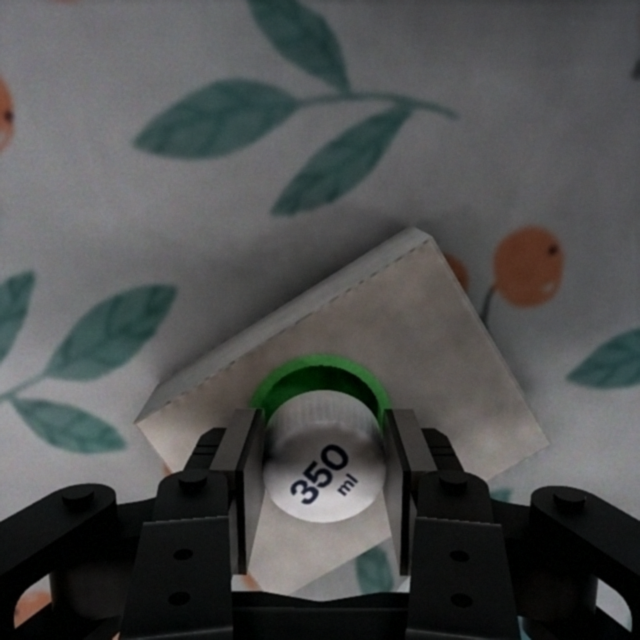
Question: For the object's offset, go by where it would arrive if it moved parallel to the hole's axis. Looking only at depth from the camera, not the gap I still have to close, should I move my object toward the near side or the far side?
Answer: Toward the near side.
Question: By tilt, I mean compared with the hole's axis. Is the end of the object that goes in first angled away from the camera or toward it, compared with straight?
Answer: toward
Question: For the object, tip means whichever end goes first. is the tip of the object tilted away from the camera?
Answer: no
